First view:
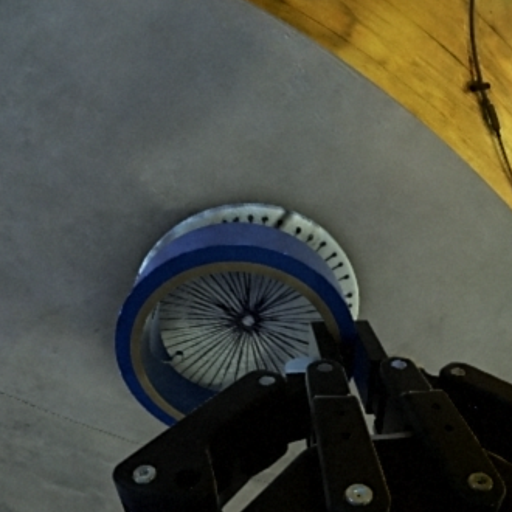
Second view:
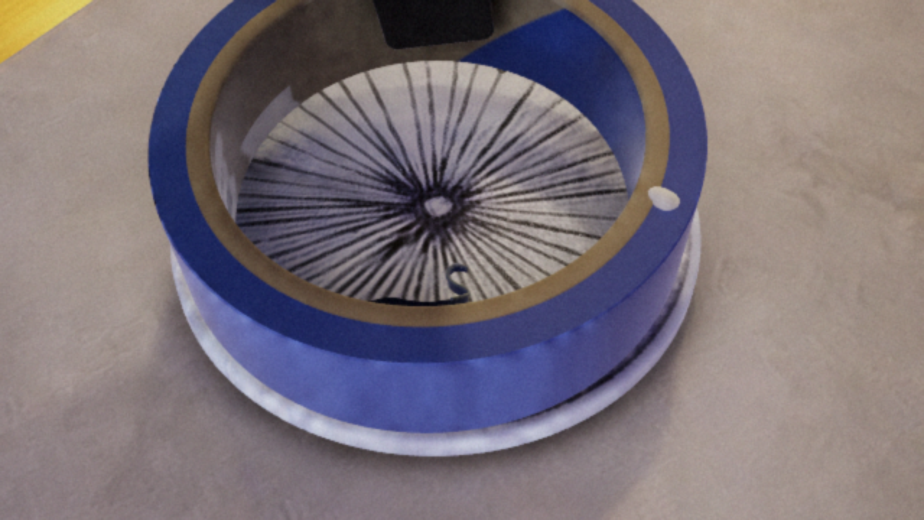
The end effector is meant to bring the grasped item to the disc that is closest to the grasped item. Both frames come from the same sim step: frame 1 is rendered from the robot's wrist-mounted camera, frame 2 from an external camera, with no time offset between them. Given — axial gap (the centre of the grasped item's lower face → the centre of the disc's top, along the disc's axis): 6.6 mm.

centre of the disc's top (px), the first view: x=247, y=320
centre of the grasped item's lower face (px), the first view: x=237, y=328
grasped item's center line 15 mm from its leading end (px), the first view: x=236, y=347
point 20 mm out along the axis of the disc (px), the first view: x=251, y=346
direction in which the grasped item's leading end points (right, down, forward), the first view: [-0.02, -0.58, 0.81]
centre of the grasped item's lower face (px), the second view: x=432, y=203
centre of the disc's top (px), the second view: x=436, y=208
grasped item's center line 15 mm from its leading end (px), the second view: x=429, y=153
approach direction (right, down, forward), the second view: [-0.01, 0.64, 0.77]
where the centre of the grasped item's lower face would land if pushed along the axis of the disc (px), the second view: x=432, y=226
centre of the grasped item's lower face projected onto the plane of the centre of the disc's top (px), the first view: x=236, y=320
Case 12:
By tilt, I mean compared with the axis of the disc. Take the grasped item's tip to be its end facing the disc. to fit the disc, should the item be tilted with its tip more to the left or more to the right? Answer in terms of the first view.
left
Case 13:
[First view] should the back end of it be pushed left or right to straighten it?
right
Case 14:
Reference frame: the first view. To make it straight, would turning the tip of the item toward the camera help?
Yes
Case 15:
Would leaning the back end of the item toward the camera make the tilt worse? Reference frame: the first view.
Yes
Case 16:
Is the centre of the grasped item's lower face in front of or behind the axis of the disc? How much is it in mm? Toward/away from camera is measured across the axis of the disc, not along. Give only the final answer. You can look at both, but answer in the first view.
1.0 mm in front
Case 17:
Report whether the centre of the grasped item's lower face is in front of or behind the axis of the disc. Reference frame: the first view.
in front
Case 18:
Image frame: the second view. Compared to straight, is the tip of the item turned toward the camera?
No
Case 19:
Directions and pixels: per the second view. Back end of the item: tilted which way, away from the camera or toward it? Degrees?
Toward the camera, 6°
